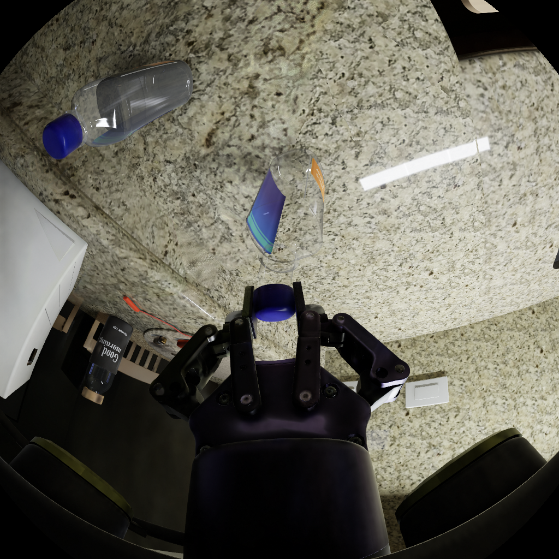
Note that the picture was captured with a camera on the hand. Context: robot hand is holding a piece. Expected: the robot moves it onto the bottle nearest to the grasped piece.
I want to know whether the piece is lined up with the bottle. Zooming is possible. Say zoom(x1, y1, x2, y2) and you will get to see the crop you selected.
zoom(230, 220, 330, 320)
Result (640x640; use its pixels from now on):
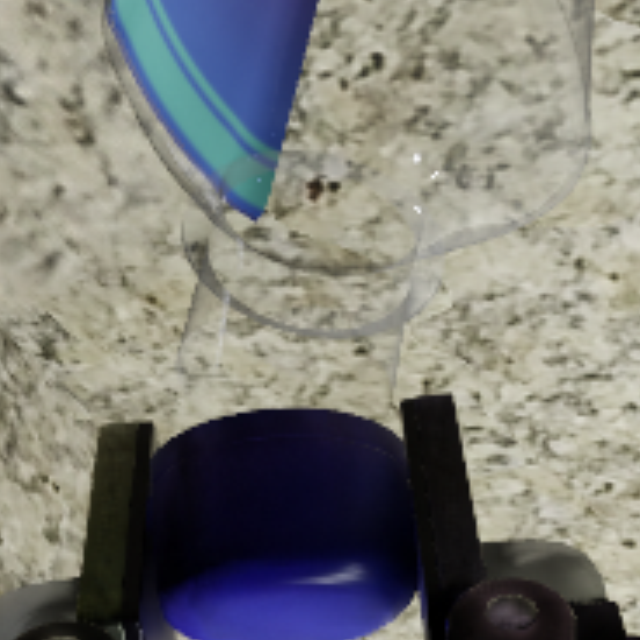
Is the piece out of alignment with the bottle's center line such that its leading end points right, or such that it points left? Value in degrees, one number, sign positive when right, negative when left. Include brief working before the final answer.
Leading end at x=277, y=464
10 mm back along its center line: x=283, y=543
If it were straight, that would be at x=261, y=536
The difference has a component of 22.4 px right
At about 8.72 px/mm, that's 22.4 / 8.72 = 2.6 mm
Its back end leans asin(2.6 / 10) = 15° that way, so its leading end points left
So: -15
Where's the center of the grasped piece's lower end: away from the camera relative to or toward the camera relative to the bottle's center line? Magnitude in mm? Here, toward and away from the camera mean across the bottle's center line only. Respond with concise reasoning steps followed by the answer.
Leading end at x=277, y=464, bottle at x=309, y=263
Gap along the axis ≈ 23.6 mm
Pushed straight on, it lands at x=309, y=310
Its miss has a component of 45.4 px away from the camera
Scale that way ≈ 5.14 px/mm
Offset = 45.4 / 5.14 = 8.8 mm
So: away, 8.8 mm
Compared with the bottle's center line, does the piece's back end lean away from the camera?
yes
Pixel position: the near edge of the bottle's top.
x=327, y=179
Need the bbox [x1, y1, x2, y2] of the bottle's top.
[189, 177, 430, 340]
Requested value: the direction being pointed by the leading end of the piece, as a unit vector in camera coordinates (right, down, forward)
[-0.08, -0.88, 0.46]
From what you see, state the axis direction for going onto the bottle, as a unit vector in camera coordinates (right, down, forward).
[0.16, -0.79, 0.59]
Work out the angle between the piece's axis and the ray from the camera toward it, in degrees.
66°
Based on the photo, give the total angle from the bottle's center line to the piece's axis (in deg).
17°
